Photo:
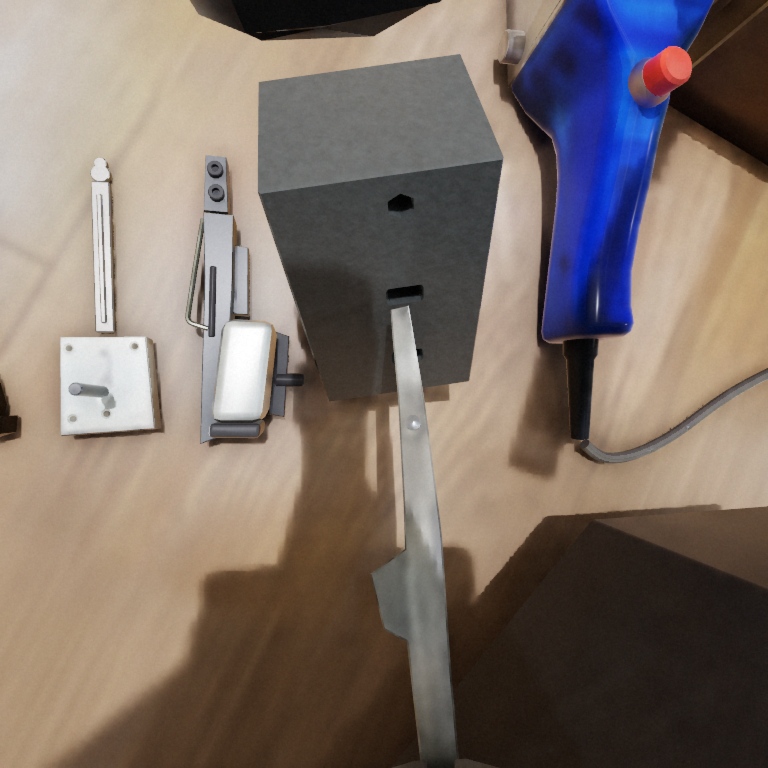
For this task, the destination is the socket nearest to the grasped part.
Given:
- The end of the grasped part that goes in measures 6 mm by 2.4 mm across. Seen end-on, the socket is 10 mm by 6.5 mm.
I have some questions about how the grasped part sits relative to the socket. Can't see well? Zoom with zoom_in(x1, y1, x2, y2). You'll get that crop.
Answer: zoom_in(290, 270, 450, 430)
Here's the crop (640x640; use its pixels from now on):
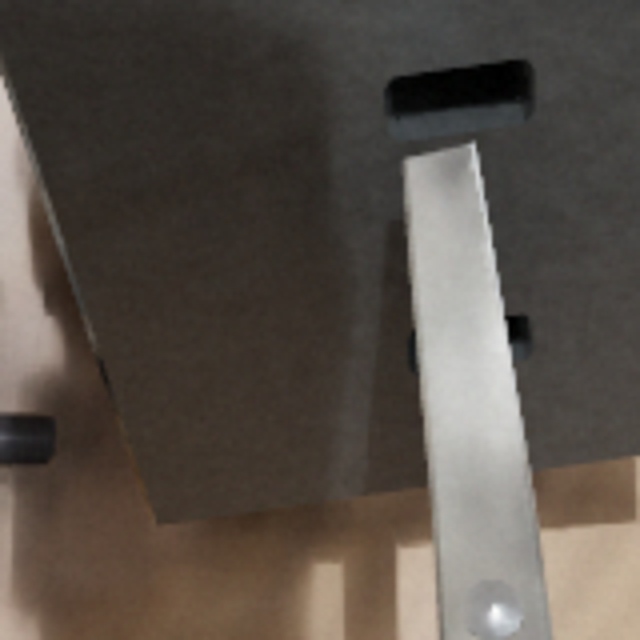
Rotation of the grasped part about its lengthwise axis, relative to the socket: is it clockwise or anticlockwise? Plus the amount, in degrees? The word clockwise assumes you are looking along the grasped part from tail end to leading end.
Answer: Anticlockwise, 2°
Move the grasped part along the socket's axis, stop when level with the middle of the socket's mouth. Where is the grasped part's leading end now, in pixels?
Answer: [430, 108]
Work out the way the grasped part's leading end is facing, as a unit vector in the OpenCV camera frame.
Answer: [-0.07, -0.91, 0.40]
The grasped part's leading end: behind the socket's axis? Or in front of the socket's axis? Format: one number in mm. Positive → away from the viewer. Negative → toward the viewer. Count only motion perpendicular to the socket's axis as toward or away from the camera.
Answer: 0
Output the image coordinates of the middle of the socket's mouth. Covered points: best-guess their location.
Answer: [459, 101]
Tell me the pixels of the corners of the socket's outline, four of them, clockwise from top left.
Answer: [382, 78], [534, 57], [534, 122], [388, 143]
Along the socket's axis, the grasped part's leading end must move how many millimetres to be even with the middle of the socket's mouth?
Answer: 4 mm
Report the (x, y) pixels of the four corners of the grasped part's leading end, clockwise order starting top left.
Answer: [400, 146], [475, 138], [476, 158], [403, 166]
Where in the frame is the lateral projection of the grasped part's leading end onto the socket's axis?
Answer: [468, 145]
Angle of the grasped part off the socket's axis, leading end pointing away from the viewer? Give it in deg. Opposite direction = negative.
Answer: -8
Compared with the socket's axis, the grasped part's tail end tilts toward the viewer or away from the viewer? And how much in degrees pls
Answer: Away, 8°
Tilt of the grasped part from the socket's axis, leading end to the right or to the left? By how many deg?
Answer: Right, 4°
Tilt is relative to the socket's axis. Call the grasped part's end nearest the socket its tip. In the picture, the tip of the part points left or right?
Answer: right
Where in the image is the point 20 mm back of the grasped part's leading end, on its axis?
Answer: [466, 428]
